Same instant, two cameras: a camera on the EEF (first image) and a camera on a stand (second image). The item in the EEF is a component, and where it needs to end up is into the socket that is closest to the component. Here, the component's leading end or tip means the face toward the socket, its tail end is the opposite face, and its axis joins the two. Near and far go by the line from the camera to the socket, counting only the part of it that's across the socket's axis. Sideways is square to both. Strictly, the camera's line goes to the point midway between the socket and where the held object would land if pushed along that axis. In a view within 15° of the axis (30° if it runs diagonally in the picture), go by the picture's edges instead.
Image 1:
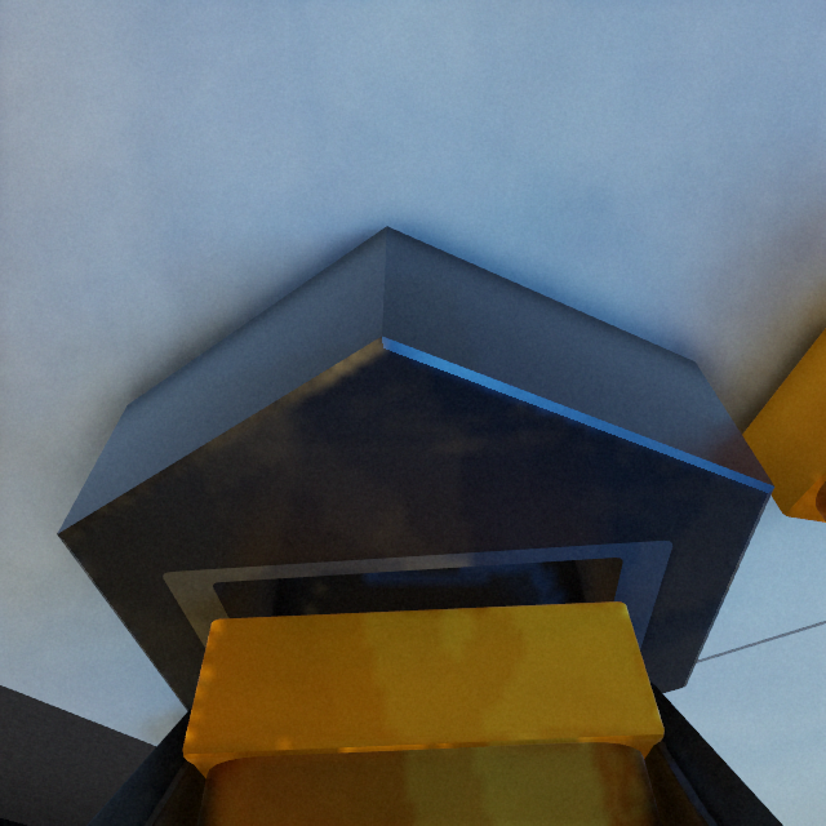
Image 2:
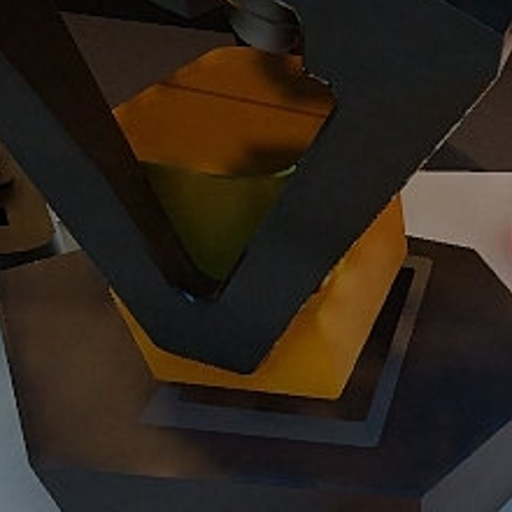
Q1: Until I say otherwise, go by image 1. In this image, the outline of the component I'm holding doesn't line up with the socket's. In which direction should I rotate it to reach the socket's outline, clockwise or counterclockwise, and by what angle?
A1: Counterclockwise, 3°.
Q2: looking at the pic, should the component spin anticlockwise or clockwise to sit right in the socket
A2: anticlockwise
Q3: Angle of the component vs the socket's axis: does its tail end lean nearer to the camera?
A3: no
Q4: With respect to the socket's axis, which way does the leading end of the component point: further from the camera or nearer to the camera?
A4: nearer
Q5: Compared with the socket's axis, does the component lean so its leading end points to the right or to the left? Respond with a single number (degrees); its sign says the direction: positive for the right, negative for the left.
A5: -1
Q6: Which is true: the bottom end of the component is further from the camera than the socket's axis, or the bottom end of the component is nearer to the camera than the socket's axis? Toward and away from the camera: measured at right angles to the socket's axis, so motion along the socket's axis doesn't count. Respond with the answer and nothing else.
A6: further
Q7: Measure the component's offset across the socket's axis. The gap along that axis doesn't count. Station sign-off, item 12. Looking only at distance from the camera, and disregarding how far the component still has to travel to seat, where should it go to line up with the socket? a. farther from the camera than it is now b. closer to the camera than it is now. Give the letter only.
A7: b
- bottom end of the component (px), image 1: (421,655)
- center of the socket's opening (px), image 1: (422,625)
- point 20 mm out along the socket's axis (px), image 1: (425,752)
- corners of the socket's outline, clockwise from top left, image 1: (210,582), (624,557), (599,661), (261,680)
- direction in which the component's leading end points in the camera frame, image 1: [-0.03, -0.69, 0.73]
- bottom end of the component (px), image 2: (303,303)
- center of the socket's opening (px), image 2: (317,322)
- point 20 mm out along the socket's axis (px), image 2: (301,237)
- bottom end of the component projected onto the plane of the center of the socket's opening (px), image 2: (306,320)
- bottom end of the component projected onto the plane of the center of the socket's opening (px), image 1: (420,632)
